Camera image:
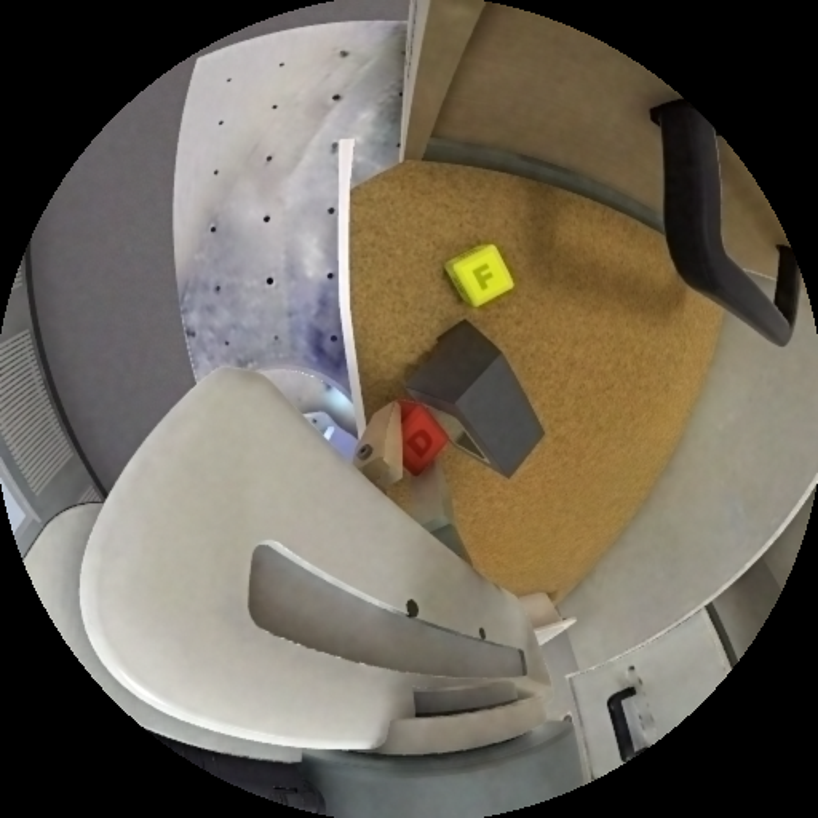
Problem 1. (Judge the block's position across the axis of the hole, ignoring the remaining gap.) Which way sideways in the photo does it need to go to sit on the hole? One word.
right
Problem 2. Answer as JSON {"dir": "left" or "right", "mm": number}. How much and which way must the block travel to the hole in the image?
{"dir": "right", "mm": 22}
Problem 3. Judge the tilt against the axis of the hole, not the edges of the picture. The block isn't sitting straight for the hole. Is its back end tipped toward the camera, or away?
Toward
